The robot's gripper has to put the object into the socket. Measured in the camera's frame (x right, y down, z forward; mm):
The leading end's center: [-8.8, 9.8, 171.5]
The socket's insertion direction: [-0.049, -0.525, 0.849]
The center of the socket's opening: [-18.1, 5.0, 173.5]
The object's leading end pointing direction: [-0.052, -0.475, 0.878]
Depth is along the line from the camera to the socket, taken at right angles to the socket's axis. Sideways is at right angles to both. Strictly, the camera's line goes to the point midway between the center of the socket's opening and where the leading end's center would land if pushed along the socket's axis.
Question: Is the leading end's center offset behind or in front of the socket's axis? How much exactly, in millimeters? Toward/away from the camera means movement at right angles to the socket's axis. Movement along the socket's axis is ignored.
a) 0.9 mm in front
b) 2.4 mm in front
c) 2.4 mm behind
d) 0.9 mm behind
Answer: c
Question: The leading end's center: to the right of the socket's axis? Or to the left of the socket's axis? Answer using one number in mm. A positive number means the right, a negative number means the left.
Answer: 9.2
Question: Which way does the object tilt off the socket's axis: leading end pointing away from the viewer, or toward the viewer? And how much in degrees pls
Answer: 3.3 deg away
